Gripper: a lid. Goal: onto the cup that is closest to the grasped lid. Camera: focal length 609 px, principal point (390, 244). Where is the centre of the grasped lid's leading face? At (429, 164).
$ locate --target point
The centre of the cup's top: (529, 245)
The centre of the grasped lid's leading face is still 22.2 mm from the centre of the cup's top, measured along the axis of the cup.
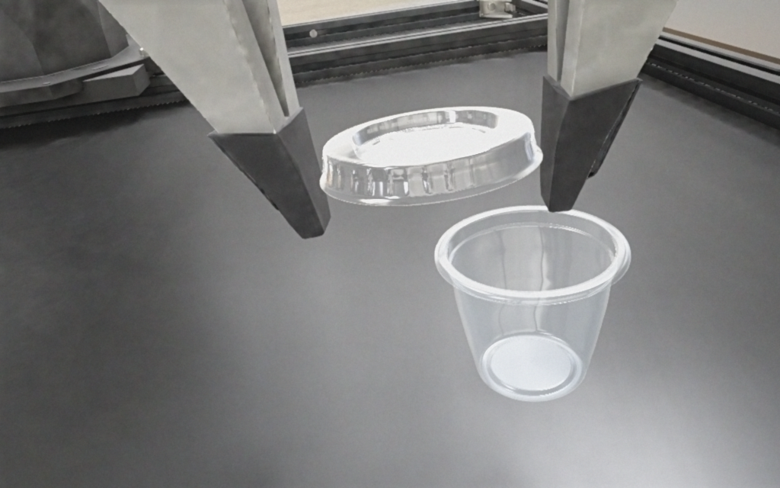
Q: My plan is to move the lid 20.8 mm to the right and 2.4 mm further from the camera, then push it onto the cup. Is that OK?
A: No. Tilt the lid's back end 4 degrees nearer to the camera, pivoting on its leading end. Then make that move, and guide it straight on.
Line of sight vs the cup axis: 61 degrees
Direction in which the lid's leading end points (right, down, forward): [0.14, 0.91, 0.40]
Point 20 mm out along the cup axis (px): (527, 163)
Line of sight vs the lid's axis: 73 degrees
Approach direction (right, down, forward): [0.12, 0.87, 0.47]
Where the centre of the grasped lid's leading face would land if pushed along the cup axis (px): (437, 254)
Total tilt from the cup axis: 5 degrees
